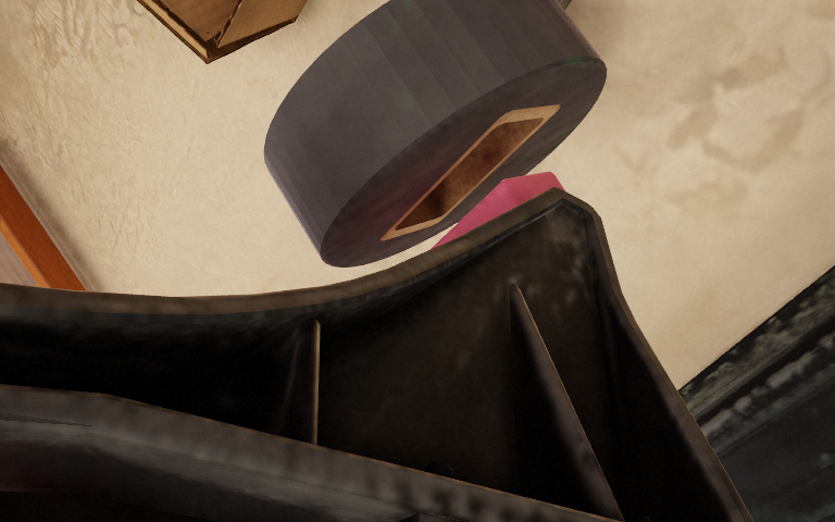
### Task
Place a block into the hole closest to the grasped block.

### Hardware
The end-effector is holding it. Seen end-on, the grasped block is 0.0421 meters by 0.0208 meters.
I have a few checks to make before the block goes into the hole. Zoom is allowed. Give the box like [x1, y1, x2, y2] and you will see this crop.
[330, 40, 620, 330]
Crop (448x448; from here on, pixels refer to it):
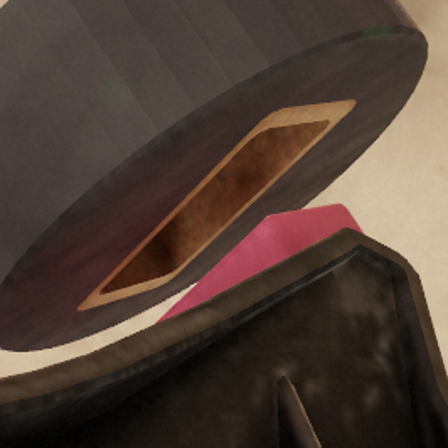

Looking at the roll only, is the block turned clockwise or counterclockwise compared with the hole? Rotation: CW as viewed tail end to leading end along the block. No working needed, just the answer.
Counterclockwise

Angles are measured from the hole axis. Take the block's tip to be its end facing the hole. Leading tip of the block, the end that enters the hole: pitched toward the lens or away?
Away

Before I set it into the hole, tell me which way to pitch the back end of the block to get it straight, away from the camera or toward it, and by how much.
Away from the camera by 4°

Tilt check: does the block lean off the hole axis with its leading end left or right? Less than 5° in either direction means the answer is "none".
none

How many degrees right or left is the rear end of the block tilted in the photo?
3° left.

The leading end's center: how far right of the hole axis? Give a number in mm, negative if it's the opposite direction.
-5

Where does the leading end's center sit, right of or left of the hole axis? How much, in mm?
5 mm left
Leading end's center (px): (223, 282)
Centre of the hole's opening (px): (210, 211)
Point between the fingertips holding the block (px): (221, 319)
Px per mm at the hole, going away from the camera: 1.6
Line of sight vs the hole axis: 75°
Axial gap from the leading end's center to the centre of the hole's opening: 11 mm
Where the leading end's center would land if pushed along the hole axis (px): (186, 226)
